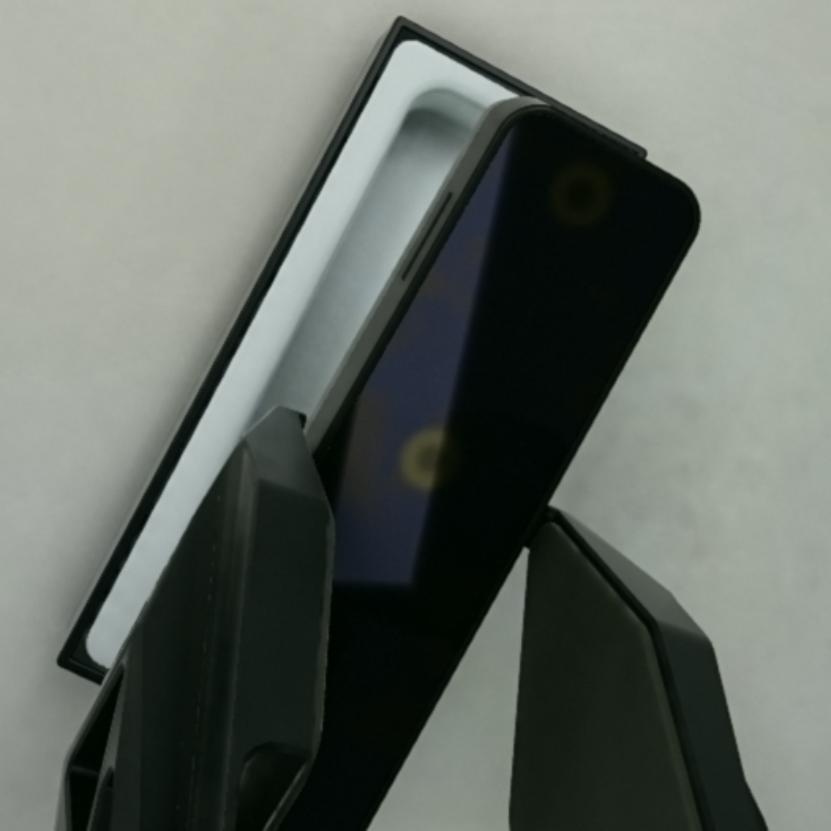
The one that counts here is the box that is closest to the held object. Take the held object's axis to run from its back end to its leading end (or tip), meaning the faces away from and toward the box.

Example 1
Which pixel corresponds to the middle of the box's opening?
x=378, y=384
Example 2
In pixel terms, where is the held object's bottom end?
x=407, y=436
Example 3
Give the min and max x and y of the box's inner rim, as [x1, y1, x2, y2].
[136, 77, 585, 726]
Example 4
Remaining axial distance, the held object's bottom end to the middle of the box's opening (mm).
Unclear when looking along the axis: about 18 to 39 mm. A side view would help.
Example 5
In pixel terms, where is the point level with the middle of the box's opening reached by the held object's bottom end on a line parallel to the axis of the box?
x=366, y=411
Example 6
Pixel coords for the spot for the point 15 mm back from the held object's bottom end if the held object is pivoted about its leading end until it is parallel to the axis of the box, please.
x=431, y=451
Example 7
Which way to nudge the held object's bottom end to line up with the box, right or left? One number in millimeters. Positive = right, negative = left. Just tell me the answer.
1.7
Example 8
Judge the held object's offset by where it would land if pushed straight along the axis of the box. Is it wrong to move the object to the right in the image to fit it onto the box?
No
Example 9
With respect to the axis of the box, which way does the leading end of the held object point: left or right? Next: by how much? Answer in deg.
right, 1°
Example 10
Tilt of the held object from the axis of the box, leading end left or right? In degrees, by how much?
right, 1°
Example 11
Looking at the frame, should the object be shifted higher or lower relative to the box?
Higher
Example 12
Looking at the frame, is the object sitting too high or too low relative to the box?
Too low
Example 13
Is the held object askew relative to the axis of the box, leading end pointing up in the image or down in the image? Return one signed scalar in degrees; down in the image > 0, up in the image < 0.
-15
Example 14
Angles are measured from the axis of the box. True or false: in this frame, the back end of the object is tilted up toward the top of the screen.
False
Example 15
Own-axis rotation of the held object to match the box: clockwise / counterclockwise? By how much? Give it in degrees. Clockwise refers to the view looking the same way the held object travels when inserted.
0°
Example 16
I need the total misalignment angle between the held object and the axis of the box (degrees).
15°
